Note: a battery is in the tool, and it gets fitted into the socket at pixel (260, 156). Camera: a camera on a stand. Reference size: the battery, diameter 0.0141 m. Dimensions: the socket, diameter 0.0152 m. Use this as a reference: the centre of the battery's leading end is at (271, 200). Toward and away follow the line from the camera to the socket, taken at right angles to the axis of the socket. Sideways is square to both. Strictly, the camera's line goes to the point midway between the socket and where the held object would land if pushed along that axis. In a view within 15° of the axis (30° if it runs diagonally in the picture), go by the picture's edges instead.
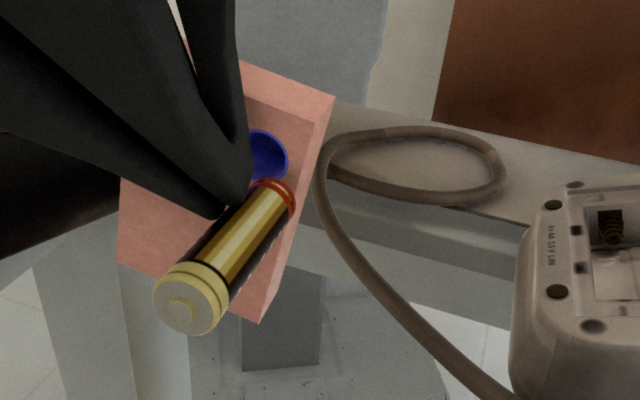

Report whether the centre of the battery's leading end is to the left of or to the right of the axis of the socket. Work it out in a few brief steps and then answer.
Leading end at (271, 200), socket at (260, 156)
Gap along the axis ≈ 13.2 mm
Pushed straight in, it lands at (288, 176)
Its miss has a component of 34.6 px to the right
Scale that way ≈ 3.51 px/mm
Offset = 34.6 / 3.51 = 9.9 mm
Answer: right
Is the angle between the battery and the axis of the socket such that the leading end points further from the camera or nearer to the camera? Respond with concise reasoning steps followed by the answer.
If it were straight, the battery would be seen about 39° from end-on
It's seen about 34° from end-on
Its back end leans 39 - 34 = 5° nearer to the camera, so its leading end points further from the camera
Answer: further
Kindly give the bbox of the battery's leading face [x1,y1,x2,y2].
[247, 175, 296, 223]
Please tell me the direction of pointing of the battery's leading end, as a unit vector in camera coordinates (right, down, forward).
[0.28, -0.43, 0.86]
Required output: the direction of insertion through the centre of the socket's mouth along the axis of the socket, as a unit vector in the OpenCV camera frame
[0.30, -0.50, 0.81]
